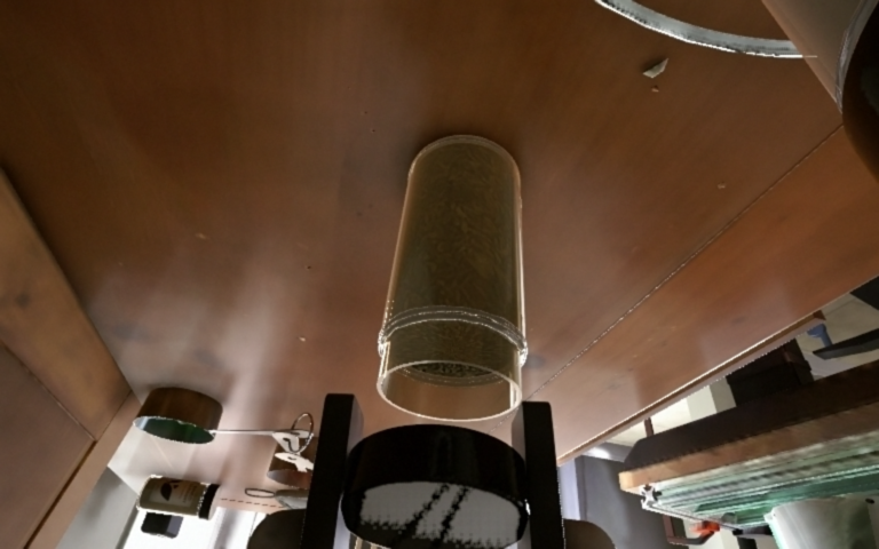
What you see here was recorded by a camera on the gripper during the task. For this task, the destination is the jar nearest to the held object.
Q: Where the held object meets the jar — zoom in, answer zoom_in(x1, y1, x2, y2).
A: zoom_in(270, 289, 530, 549)
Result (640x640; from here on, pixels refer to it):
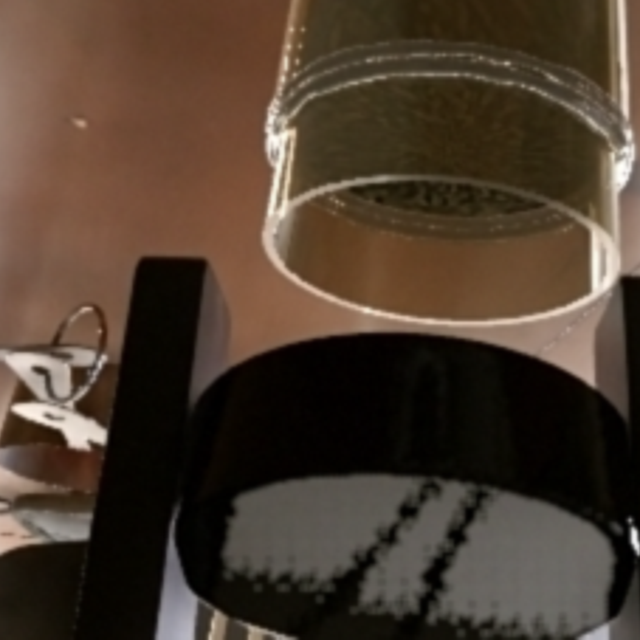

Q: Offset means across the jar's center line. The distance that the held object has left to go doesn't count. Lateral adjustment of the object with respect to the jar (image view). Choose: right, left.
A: Right

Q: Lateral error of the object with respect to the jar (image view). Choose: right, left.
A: Left

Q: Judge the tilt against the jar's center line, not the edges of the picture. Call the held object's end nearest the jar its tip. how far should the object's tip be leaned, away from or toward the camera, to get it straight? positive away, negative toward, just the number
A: -10.7°

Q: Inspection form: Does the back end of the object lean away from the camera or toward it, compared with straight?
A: The back end leans 10.7° toward the camera.

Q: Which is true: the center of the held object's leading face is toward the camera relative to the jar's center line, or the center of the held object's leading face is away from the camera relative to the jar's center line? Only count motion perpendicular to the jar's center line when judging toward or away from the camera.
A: away

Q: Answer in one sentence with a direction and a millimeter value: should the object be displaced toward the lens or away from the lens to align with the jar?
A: It should be displaced 2 mm toward the lens.

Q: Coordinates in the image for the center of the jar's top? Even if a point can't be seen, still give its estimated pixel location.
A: x=439, y=258

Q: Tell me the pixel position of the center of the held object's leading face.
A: x=410, y=448

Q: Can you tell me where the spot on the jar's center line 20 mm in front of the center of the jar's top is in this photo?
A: x=426, y=447

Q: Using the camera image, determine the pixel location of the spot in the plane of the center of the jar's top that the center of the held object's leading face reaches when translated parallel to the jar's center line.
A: x=425, y=264
